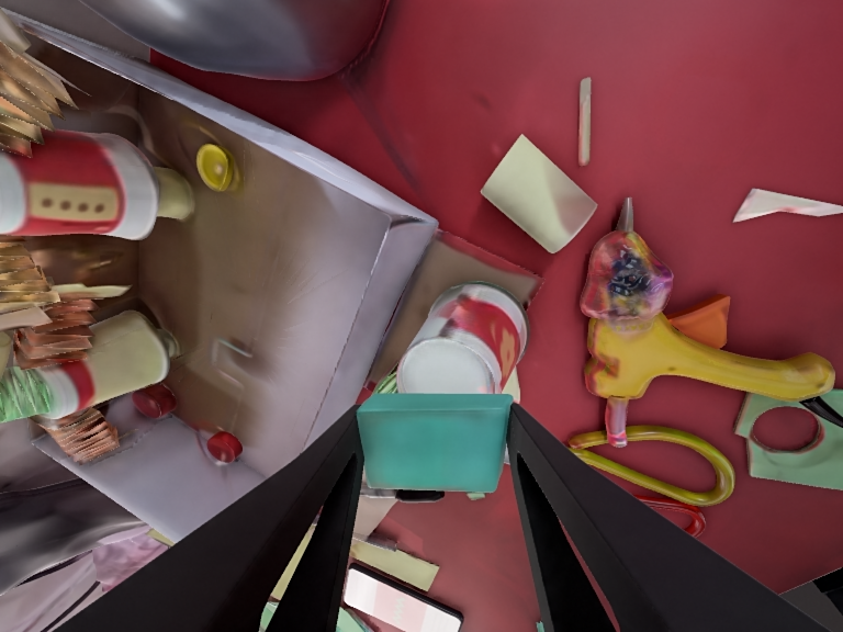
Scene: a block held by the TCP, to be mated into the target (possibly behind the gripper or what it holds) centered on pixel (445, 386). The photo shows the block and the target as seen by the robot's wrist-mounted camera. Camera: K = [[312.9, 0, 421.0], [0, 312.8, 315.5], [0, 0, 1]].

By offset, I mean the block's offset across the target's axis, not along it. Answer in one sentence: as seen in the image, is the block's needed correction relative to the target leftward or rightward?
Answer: Its needed correction is leftward.
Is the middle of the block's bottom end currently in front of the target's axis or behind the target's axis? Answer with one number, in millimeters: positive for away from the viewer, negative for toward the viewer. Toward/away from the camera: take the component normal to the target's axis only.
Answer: -13
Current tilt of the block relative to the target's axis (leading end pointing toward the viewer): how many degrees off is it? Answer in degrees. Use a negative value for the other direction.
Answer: 4.8
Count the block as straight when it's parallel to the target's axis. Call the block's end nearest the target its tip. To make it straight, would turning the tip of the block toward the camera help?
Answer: No
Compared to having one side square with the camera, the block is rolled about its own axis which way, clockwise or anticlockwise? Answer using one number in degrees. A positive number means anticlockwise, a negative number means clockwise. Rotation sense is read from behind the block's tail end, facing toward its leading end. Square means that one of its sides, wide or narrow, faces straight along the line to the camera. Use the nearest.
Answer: -0.7
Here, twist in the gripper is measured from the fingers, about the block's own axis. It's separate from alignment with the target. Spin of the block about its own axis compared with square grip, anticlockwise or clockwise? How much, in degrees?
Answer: 0.9 deg clockwise
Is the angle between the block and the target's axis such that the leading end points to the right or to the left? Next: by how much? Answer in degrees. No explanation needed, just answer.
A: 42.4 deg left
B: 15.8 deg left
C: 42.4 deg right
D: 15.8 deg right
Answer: B
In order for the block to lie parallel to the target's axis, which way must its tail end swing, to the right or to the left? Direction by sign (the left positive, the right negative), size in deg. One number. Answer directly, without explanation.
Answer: 15.8
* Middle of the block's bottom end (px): (440,435)
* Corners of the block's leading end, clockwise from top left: (368,391), (514,392), (501,472), (379,470)
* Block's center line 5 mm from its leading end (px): (440,447)
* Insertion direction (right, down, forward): [0.28, -0.34, 0.90]
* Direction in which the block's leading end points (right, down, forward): [0.04, -0.49, 0.87]
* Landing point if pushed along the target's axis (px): (462,369)
